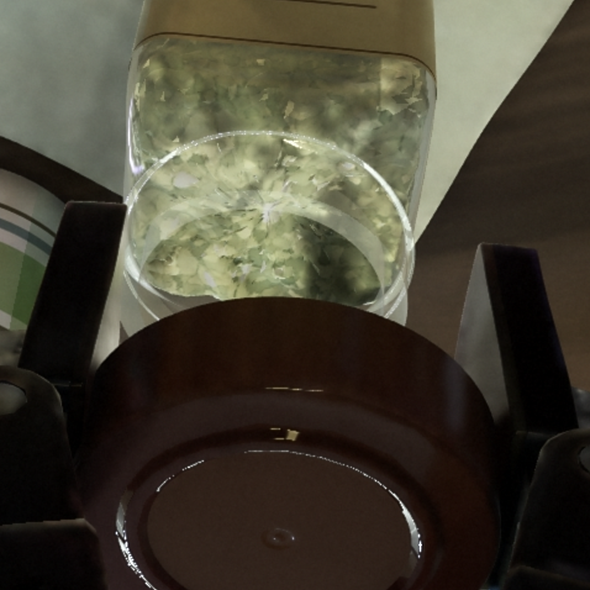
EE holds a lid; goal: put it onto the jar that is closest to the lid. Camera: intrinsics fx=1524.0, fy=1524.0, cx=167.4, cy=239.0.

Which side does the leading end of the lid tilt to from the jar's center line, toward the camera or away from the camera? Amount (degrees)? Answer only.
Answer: 0°
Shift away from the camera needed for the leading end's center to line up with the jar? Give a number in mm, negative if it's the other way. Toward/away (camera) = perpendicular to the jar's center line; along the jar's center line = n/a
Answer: 10.8
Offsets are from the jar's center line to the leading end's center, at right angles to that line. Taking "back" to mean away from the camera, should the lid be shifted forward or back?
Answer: back
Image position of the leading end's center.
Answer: (284, 446)
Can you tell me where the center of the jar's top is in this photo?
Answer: (259, 303)
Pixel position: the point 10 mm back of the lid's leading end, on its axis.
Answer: (279, 520)
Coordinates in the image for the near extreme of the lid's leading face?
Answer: (299, 294)
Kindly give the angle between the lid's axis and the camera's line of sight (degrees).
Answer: 49°
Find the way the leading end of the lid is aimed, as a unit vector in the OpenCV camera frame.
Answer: [0.11, -0.65, 0.75]
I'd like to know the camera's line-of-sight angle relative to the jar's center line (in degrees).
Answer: 43°
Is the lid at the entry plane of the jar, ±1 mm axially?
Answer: No
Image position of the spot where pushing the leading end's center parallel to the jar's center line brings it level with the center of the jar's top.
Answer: (298, 243)
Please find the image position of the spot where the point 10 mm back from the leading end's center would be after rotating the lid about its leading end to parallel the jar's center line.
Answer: (279, 520)
